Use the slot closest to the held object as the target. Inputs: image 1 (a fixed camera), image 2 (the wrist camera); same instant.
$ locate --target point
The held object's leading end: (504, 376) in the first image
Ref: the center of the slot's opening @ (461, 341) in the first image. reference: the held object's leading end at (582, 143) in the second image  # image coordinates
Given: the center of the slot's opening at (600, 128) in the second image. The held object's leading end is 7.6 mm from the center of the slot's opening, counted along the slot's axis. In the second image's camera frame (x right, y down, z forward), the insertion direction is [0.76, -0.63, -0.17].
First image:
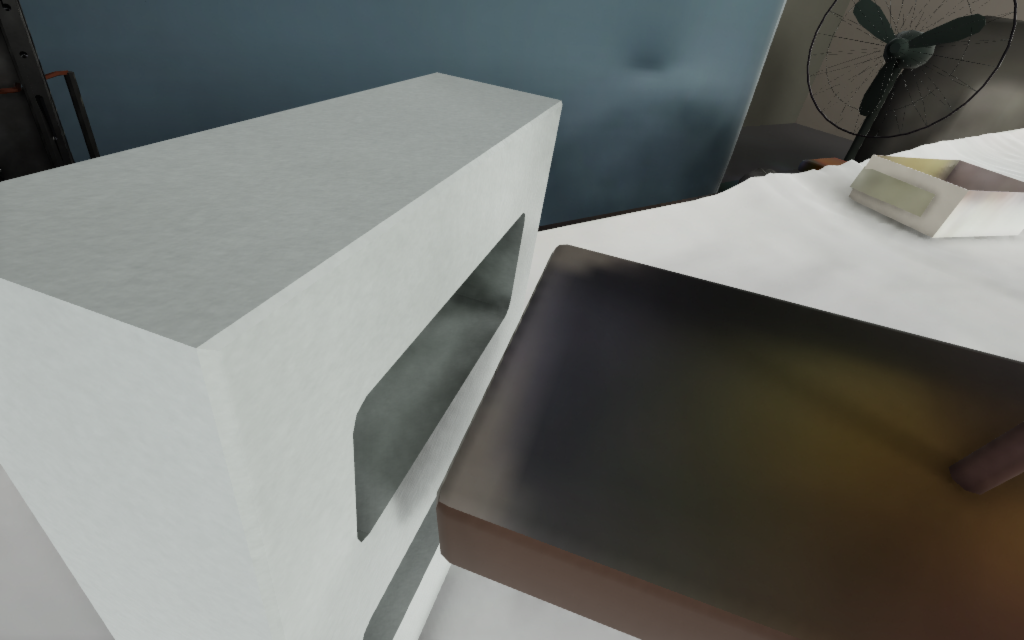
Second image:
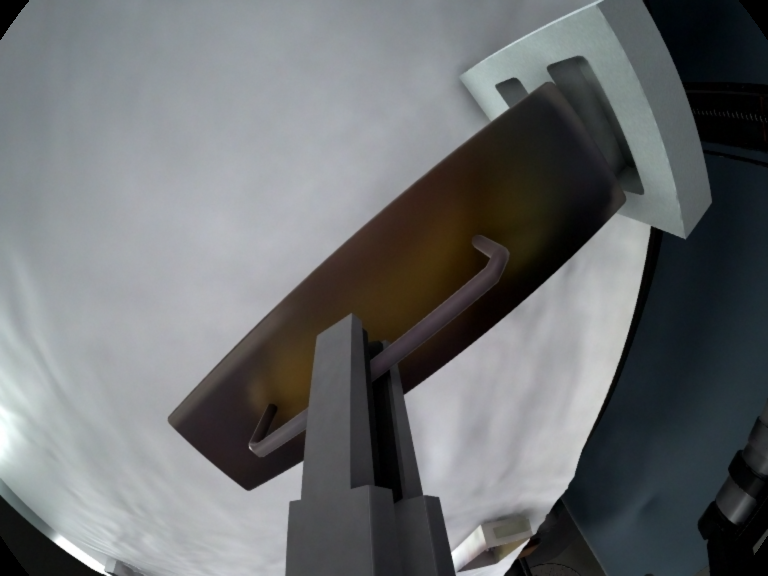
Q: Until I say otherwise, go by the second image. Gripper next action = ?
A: Roll the held object 12° clockwise, as seen from its rear end. Move the held object 7 mm nearer to the camera. Then guide it straight in.
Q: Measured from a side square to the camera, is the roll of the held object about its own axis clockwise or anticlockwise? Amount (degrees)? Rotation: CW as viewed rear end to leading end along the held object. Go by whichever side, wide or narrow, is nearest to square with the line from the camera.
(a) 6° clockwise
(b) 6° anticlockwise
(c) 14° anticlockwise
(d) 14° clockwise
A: d
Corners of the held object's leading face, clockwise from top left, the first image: (555, 239), (544, 309), (435, 559), (428, 500)
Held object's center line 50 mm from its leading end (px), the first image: (806, 472)
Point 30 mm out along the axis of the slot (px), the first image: (641, 399)
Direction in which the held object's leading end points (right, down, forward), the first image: [-0.94, -0.28, 0.19]
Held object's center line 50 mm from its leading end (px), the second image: (501, 213)
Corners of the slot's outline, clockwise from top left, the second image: (544, 66), (583, 53), (646, 196), (606, 186)
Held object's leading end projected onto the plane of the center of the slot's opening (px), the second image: (592, 134)
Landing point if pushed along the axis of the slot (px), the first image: (464, 363)
